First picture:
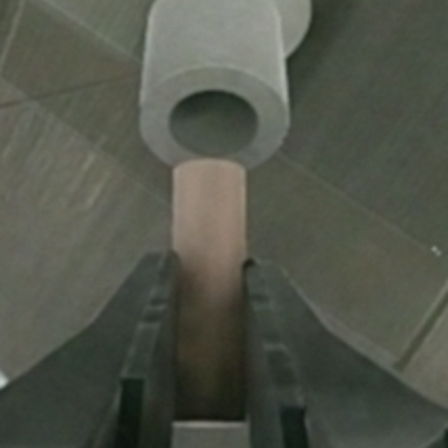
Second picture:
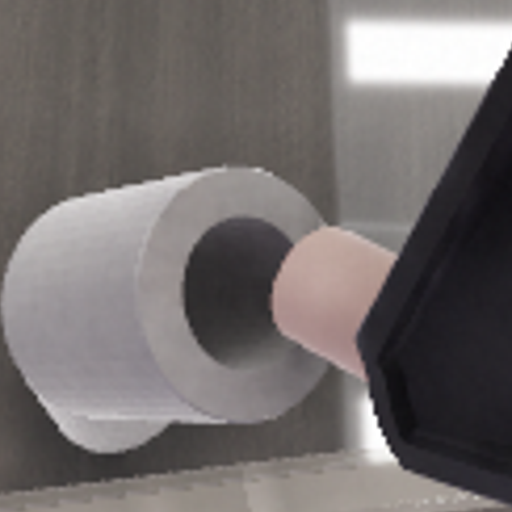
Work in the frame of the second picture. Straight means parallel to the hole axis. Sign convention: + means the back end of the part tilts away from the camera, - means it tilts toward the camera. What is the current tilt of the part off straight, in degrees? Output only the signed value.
+6
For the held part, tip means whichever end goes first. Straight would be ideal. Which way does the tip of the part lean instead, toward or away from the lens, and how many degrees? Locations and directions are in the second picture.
Toward the lens, 6°
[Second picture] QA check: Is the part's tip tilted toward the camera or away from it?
The tip is tilted 6° toward the camera.
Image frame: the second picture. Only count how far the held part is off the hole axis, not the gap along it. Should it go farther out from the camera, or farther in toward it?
Farther out from the camera, 0.8 mm.
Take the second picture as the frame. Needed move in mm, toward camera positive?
-0.8 mm
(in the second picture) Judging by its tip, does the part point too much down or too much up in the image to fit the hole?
up
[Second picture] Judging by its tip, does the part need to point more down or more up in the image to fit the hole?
down
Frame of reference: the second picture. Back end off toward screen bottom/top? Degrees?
Toward screen bottom, 25°
